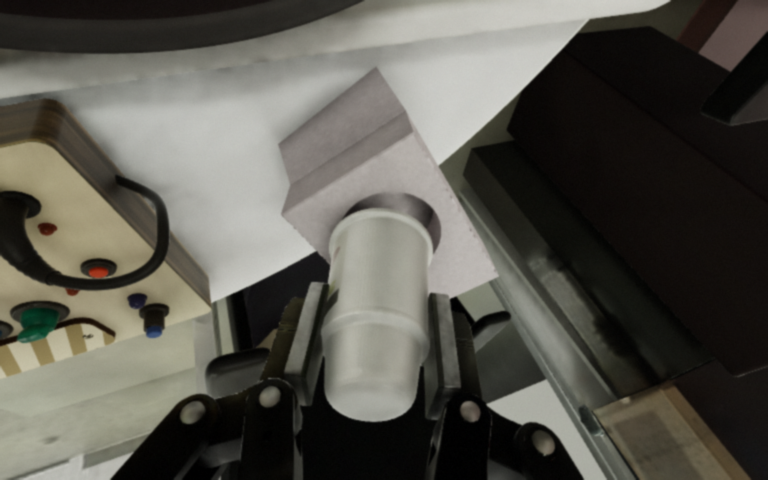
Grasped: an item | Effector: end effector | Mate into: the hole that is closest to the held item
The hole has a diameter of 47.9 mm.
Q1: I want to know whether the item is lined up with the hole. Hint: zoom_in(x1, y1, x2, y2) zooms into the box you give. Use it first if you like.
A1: zoom_in(170, 100, 540, 470)
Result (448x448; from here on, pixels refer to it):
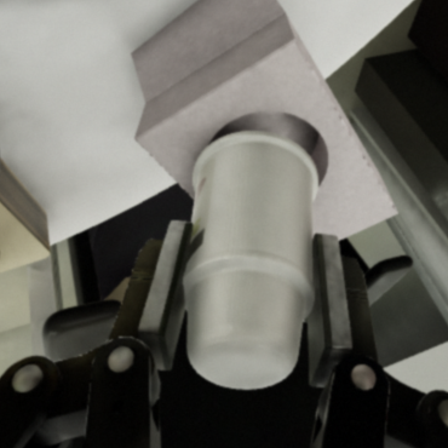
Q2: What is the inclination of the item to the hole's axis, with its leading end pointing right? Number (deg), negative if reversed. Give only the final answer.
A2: 6.1
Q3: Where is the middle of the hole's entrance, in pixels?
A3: [266, 166]
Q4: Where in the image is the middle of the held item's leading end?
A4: [255, 181]
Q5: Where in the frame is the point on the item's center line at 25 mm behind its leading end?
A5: [251, 231]
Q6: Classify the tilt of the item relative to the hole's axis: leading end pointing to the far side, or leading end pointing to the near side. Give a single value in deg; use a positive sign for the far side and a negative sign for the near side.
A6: -2.8
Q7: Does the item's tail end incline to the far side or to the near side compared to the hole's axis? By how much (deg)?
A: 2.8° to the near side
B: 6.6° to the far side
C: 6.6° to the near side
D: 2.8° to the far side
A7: D
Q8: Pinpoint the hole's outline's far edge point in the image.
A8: [270, 212]
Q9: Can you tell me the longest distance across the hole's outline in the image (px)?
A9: 125
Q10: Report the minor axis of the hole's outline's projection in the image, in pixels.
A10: 101
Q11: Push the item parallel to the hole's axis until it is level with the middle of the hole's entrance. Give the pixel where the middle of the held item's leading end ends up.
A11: [254, 171]
